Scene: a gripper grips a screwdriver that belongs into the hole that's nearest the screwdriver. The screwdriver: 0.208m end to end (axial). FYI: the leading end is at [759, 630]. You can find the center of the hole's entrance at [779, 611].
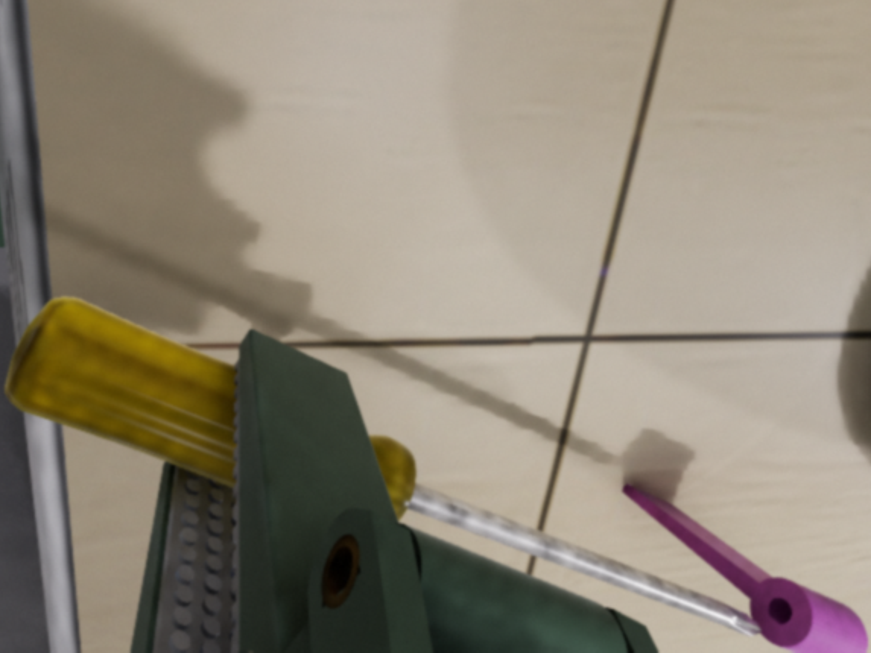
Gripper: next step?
Shift the screwdriver 7 mm up in the image and 4 mm closer to the camera. Then push it straight in.

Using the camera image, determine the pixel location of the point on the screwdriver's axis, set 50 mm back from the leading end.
[631, 580]

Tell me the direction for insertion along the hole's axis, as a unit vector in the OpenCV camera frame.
[0.84, 0.44, 0.31]

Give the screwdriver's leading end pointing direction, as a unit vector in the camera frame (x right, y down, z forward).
[0.84, 0.44, 0.32]

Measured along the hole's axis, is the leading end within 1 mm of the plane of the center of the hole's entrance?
Yes

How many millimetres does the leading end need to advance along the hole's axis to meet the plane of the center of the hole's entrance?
1 mm

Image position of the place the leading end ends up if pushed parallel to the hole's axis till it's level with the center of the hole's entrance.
[760, 630]
